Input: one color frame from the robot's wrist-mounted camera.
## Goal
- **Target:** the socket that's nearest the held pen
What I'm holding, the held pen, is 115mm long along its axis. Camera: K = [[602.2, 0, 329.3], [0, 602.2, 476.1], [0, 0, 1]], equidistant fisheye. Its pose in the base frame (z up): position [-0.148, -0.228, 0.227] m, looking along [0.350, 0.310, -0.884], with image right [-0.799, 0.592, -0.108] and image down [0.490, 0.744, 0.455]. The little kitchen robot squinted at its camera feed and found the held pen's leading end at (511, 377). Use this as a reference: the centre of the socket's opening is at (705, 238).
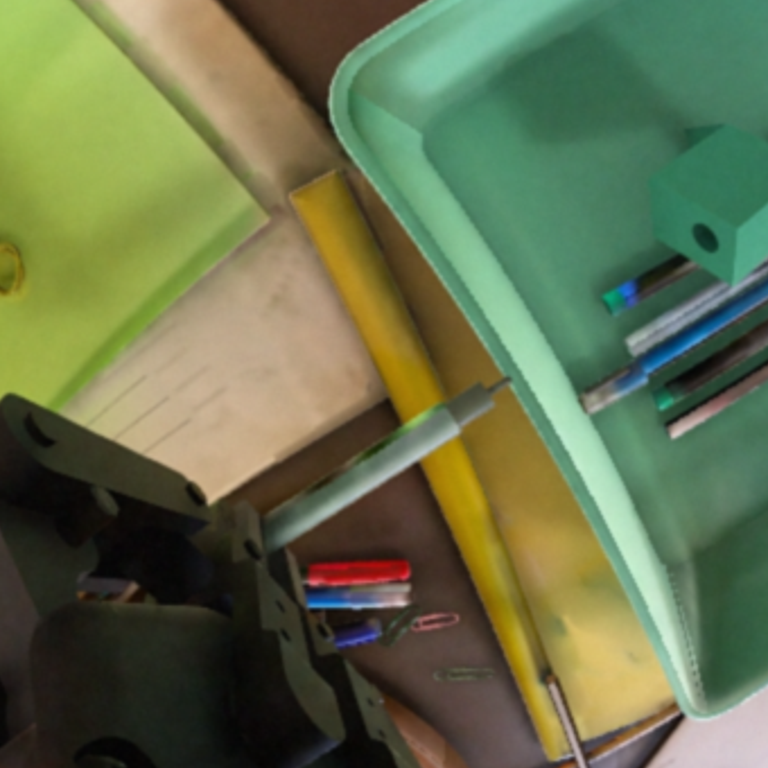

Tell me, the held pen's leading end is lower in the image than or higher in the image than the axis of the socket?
Higher

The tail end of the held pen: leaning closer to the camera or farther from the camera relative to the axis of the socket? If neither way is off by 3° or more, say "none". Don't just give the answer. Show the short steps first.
If it were straight, the held pen would be seen about 74° from end-on
It's seen about 84° from end-on
Its tail end leans 84 - 74 = 10° farther from the camera, so its leading end points closer to the camera
So: Farther

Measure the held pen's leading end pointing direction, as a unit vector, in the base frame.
[-0.99, 0.02, -0.13]

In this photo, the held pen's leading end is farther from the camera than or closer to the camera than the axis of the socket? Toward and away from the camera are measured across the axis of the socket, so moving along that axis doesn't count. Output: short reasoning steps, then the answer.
Leading end at (511, 377), socket at (705, 238)
Gap along the axis ≈ 79.3 mm
Pushed straight in, it lands at (704, 226)
Its miss has a component of 7.0 px closer to the camera
Scale that way ≈ 1.94 px/mm
Offset = 7.0 / 1.94 = 3.6 mm
So: Closer

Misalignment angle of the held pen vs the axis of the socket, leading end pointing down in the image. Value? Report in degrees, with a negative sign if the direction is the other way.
5

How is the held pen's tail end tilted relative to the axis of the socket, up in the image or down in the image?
Up

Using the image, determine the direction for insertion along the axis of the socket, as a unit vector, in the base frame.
[-0.95, 0.00, -0.30]

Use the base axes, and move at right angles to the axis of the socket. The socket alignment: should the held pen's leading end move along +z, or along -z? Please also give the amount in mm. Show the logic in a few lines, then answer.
Move down in the image ≈ 2.9 mm, along [-0.11, 0.93, 0.35]
Move farther from the camera ≈ 3.6 mm, along [0.28, 0.37, -0.89]
z: 2.9 × 0.35 + 3.6 × -0.89 = -2.2 mm
So: -z, 2.2 mm

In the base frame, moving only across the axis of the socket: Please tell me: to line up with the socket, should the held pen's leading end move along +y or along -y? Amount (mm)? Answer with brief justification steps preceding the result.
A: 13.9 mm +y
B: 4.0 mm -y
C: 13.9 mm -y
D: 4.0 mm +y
Move down in the image ≈ 2.9 mm, along [-0.11, 0.93, 0.35]
Move farther from the camera ≈ 3.6 mm, along [0.28, 0.37, -0.89]
y: 2.9 × 0.93 + 3.6 × 0.37 = 4.0 mm
So: D
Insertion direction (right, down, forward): [0.79, -0.60, -0.07]
